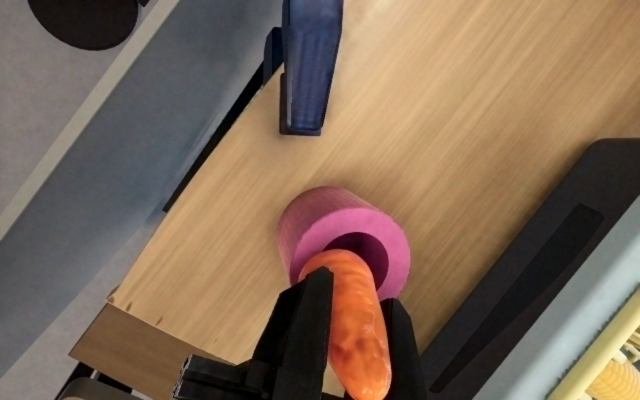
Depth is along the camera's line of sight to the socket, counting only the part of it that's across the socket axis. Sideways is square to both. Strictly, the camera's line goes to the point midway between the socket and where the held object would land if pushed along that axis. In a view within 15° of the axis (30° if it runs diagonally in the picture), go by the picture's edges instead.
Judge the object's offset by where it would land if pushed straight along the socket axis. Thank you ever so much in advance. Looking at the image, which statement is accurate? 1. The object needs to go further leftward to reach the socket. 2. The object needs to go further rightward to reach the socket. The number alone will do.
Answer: 2
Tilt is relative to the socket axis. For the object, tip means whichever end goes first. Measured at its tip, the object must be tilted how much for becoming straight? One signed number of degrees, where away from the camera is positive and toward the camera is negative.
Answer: +6°
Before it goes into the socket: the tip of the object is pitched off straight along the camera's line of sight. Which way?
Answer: Toward the lens
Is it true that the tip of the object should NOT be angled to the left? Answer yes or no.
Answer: no
